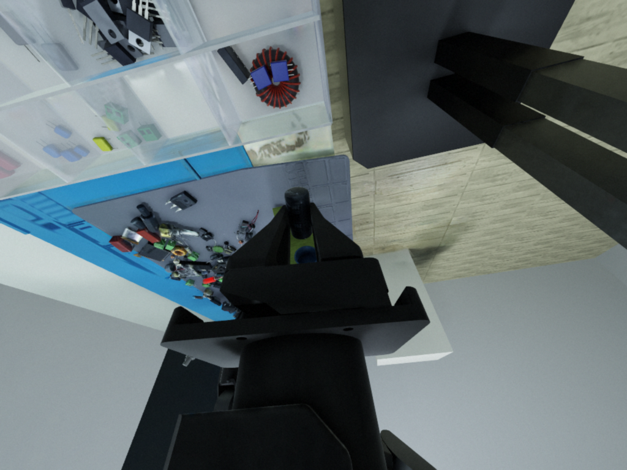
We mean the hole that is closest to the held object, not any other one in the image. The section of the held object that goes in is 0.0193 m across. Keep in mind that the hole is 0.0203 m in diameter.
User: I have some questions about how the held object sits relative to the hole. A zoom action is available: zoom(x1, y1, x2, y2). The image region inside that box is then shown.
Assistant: zoom(250, 170, 380, 300)
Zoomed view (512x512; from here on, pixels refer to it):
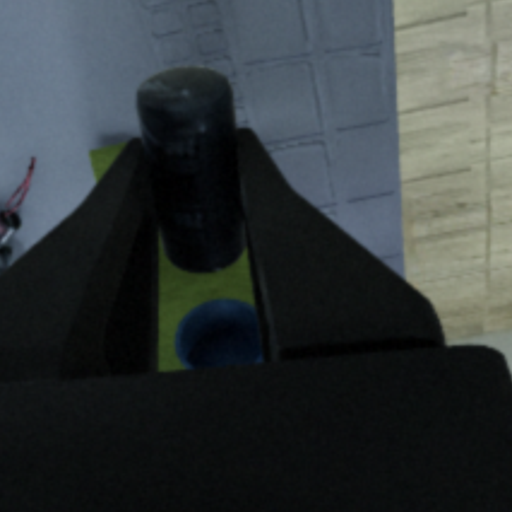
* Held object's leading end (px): [206, 249]
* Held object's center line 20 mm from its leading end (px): [194, 175]
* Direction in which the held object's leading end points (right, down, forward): [0.08, 0.76, 0.64]
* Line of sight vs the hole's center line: 33°
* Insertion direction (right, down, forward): [0.05, 0.63, 0.78]
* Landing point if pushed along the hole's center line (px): [214, 302]
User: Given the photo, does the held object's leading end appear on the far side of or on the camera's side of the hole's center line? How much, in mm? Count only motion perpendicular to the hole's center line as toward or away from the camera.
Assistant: 11 mm to the far side
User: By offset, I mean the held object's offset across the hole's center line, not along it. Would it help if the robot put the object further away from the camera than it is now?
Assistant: No
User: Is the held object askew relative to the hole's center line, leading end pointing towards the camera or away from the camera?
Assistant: Towards
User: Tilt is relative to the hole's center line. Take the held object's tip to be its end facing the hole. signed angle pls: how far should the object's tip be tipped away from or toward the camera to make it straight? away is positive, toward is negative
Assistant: +11°
